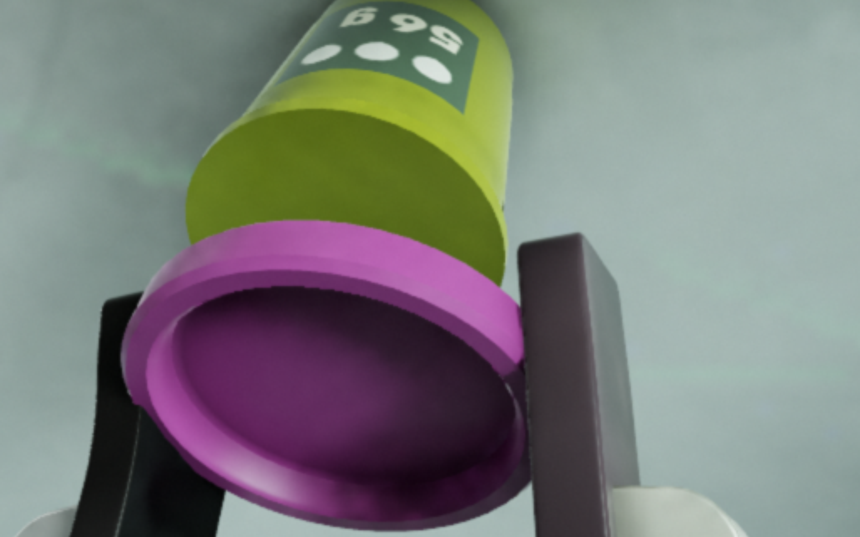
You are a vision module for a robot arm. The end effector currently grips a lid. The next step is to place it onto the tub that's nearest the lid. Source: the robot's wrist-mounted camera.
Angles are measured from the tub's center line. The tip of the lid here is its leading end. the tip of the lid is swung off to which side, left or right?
left
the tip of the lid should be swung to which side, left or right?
right
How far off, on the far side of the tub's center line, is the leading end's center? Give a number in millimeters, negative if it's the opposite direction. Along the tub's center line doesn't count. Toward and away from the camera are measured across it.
-6.0
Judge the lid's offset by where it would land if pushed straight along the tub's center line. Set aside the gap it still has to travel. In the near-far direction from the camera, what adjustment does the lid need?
Move it farther from the camera.
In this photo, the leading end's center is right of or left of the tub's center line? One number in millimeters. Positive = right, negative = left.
5.3
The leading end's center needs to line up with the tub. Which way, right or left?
Left
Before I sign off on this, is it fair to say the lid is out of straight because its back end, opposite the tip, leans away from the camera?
Yes
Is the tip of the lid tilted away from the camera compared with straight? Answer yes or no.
no
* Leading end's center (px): [345, 373]
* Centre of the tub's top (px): [342, 246]
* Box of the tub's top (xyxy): [185, 108, 505, 359]
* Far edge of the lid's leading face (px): [308, 479]
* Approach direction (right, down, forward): [0.17, -0.61, 0.77]
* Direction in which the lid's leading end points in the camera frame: [0.16, -0.67, 0.73]
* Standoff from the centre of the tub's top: 27.3 mm
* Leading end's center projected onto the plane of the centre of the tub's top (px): [387, 227]
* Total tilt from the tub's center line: 4 deg
